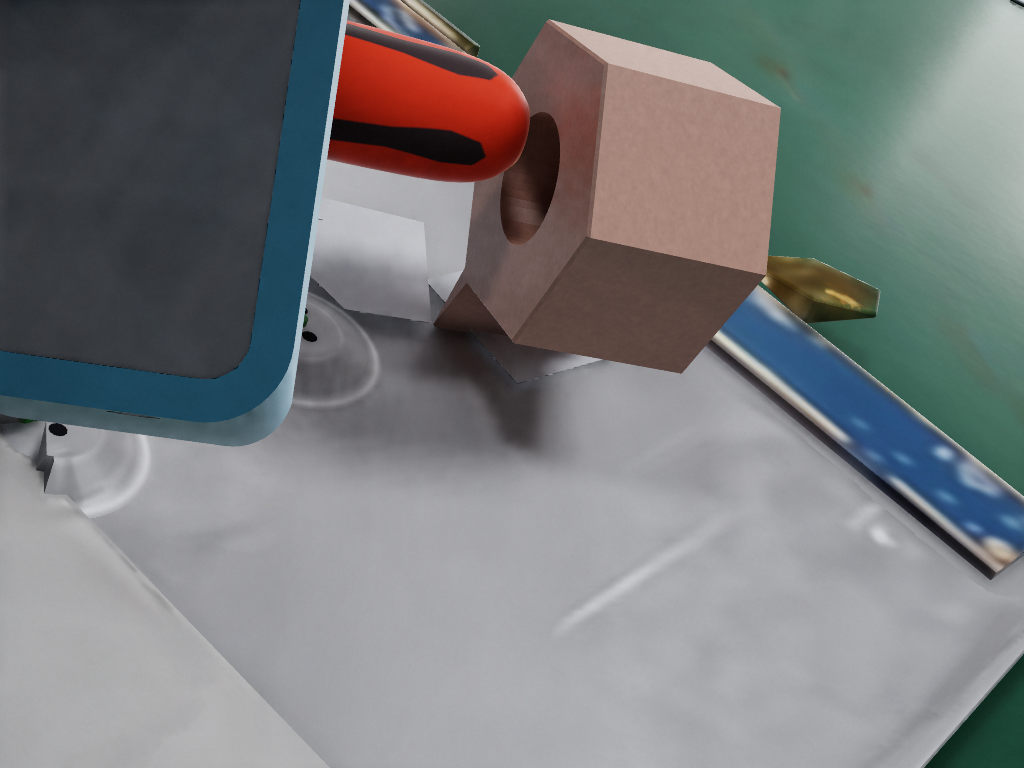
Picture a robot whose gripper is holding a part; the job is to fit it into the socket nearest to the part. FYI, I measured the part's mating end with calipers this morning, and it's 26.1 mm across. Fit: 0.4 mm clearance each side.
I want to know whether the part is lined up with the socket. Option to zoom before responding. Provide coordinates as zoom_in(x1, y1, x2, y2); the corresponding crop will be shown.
zoom_in(310, 0, 700, 390)
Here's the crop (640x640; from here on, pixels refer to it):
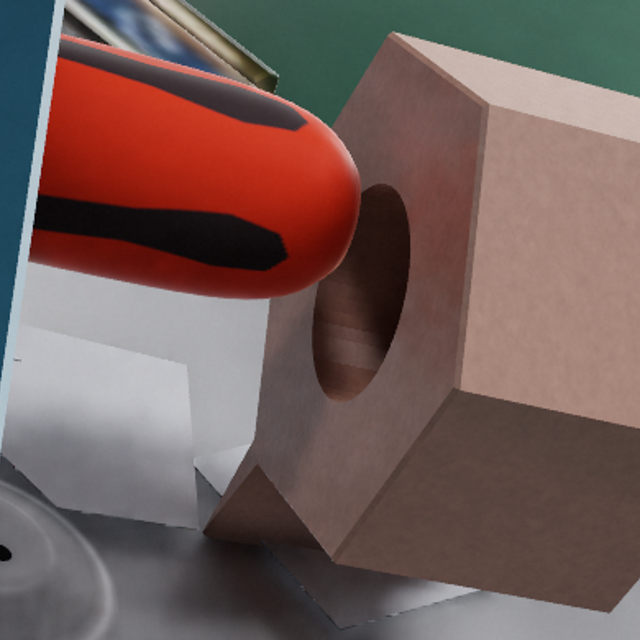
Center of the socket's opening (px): (359, 293)
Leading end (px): (347, 219)
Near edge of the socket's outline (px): (403, 304)
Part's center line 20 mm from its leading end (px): (190, 183)
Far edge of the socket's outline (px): (318, 282)
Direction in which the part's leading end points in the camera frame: [0.93, 0.17, 0.33]
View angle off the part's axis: 72°
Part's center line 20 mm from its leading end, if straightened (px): (194, 183)
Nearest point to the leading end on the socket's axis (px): (328, 286)
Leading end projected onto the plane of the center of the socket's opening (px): (378, 227)

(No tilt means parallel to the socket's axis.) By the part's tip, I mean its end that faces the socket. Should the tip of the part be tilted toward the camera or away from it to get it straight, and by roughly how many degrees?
Away from the camera, 5°

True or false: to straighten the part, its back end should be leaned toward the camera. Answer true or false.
true

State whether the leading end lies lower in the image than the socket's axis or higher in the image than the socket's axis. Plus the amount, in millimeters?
8 mm higher

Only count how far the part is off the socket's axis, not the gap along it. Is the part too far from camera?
No

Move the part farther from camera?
Yes
